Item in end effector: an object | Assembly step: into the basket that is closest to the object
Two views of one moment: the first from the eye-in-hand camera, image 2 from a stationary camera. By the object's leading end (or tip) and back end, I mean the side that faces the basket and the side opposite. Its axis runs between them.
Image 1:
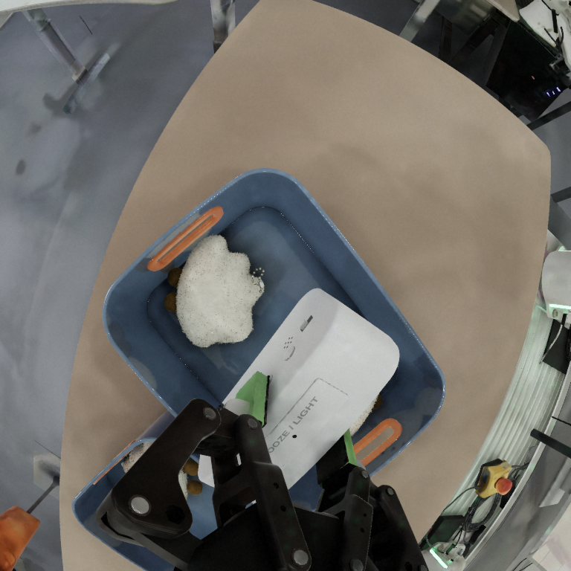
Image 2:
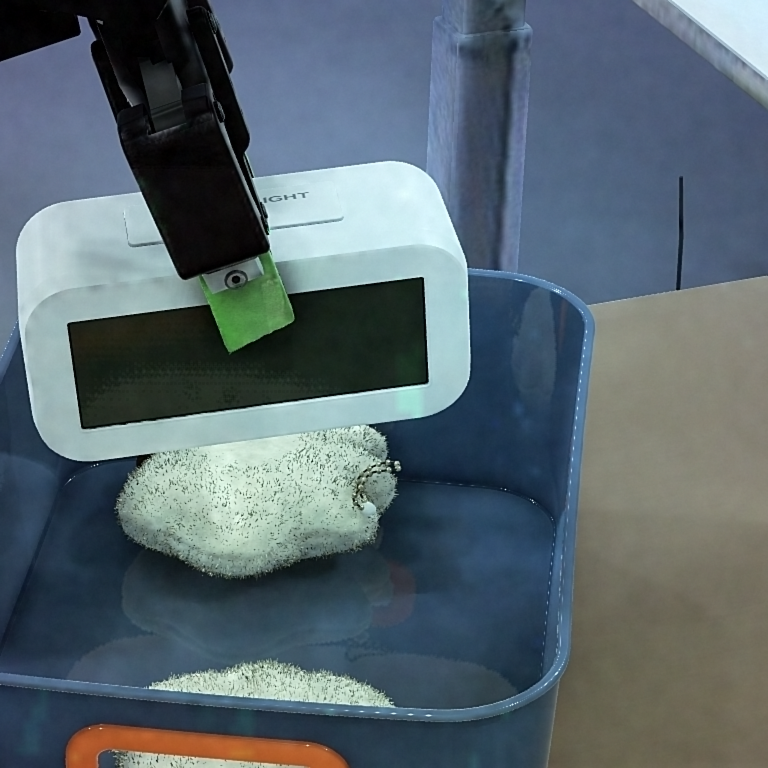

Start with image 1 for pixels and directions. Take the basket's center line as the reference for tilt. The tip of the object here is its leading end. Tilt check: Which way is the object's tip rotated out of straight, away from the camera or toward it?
The tip is rotated 9° toward the camera.
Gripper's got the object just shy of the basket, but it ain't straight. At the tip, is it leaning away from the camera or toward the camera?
Toward
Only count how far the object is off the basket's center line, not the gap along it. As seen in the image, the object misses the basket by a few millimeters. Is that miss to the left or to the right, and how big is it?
To the left, 8.4 mm
